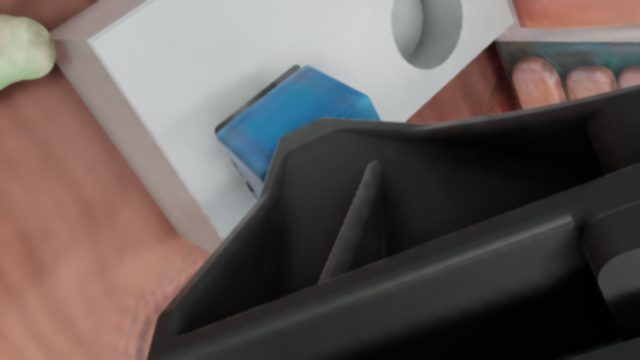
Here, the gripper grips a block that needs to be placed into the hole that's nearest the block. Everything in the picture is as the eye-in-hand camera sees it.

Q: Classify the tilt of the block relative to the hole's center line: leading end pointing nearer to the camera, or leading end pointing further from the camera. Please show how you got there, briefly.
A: Leading end at (287, 140)
10 mm back along its center line: (304, 152)
If it were straight, that would be at (309, 145)
The difference has a component of 2.1 px nearer to the camera
At about 3.12 px/mm, that's 2.1 / 3.12 = 0.7 mm
Its back end leans asin(0.7 / 10) = 4° that way, so its leading end points further from the camera
Answer: further
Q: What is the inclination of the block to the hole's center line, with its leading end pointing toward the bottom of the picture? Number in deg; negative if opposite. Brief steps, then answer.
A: Leading end at (287, 140)
10 mm back along its center line: (304, 152)
If it were straight, that would be at (309, 145)
The difference has a component of 8.7 px toward the bottom of the picture
At about 3.87 px/mm, that's 8.7 / 3.87 = 2.2 mm
Its back end leans asin(2.2 / 10) = 13° that way, so its leading end points toward the top of the picture
Answer: -13
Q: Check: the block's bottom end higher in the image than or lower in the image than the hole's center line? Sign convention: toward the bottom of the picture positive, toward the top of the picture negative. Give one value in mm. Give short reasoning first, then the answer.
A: Leading end at (287, 140), hole at (283, 141)
Gap along the axis ≈ 5.9 mm
Pushed straight in, it lands at (275, 137)
Its miss has a component of 2.3 px toward the top of the picture
Scale that way ≈ 3.59 px/mm
Offset = 2.3 / 3.59 = 0.6 mm
Answer: -0.6
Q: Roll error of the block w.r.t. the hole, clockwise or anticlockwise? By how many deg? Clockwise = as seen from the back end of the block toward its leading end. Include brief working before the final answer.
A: Across its leading end, its midline runs from (242, 175) to (331, 105)
Matched to the hole, that would run from (240, 172) to (333, 109)
So it's rolled about 5° anticlockwise
Answer: anticlockwise, 5°
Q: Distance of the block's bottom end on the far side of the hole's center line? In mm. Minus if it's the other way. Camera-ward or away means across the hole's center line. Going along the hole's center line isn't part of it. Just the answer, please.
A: -2.7
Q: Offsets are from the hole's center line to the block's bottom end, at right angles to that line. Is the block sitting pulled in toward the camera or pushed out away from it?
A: Pulled in toward the camera, 2.7 mm.
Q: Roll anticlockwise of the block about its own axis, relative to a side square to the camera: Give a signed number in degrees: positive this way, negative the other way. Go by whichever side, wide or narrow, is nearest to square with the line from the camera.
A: -17
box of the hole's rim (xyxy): [212, 62, 344, 219]
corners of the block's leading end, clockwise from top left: (212, 133), (306, 61), (354, 146), (270, 214)
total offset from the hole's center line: 2.7 mm
